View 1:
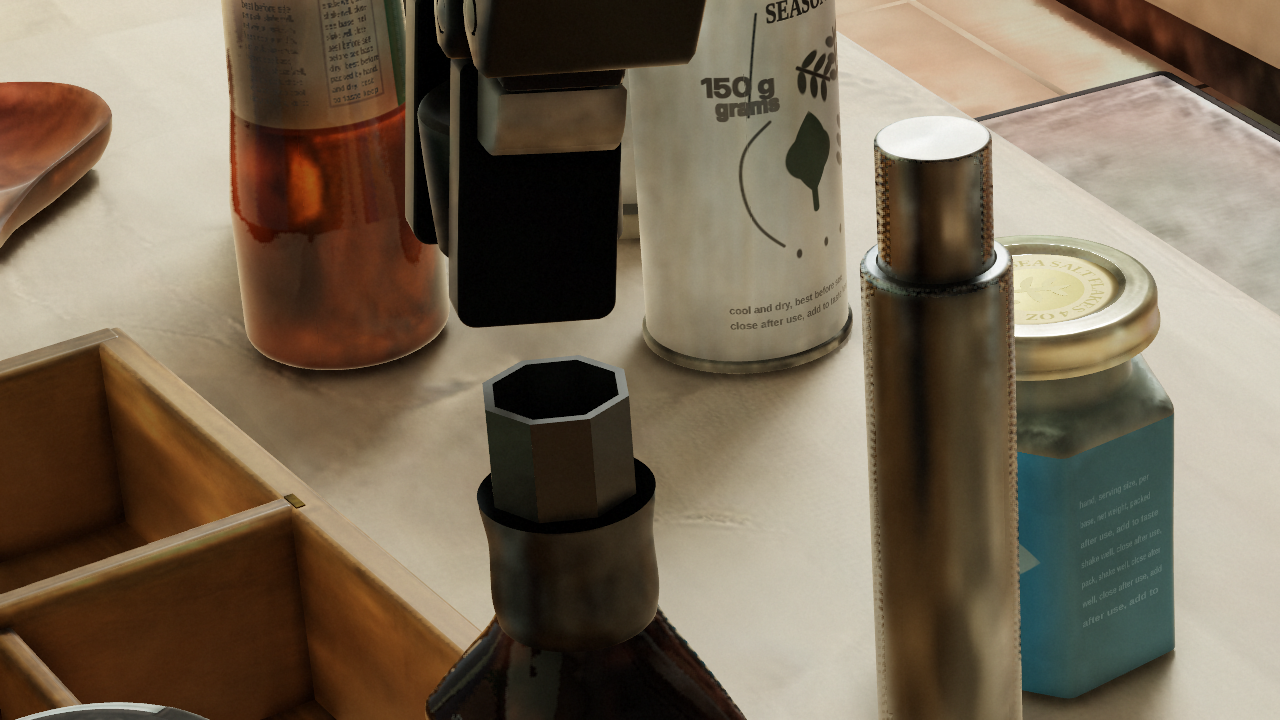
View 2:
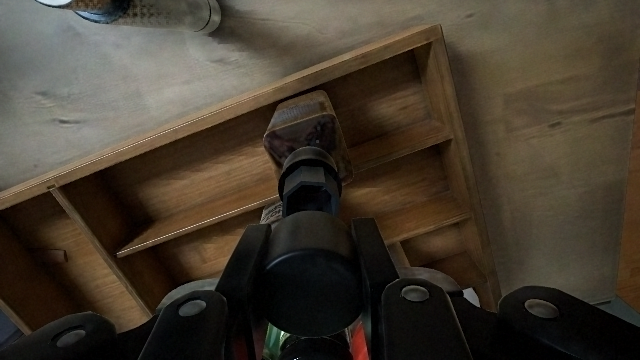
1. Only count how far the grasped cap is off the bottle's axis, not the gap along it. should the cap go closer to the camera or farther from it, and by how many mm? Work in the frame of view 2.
closer to the camera, 2 mm
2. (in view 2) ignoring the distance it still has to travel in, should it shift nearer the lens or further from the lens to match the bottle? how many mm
nearer the lens, 2 mm
